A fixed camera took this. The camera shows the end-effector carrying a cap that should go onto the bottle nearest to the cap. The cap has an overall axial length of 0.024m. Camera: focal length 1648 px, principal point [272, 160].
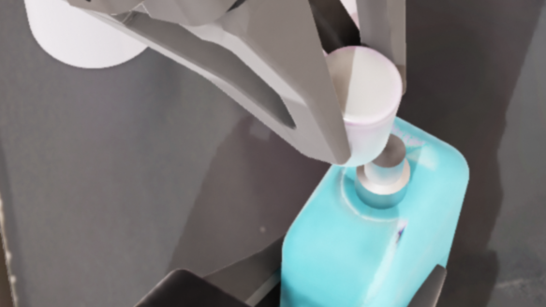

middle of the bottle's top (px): [386, 150]
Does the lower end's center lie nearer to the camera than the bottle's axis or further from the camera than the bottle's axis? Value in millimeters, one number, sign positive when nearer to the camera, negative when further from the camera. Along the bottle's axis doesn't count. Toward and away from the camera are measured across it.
0
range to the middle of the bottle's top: 41.7 cm
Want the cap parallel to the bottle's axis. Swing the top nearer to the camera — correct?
no
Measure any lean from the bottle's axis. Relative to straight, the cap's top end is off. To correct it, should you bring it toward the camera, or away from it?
away
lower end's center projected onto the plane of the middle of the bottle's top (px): [344, 144]
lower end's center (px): [346, 128]
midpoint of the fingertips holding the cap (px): [357, 125]
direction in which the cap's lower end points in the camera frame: [-0.08, 0.41, 0.91]
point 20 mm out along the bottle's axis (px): [391, 112]
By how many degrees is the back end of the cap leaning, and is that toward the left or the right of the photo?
4°, toward the right.
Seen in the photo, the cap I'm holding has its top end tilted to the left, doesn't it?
No
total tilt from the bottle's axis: 5°
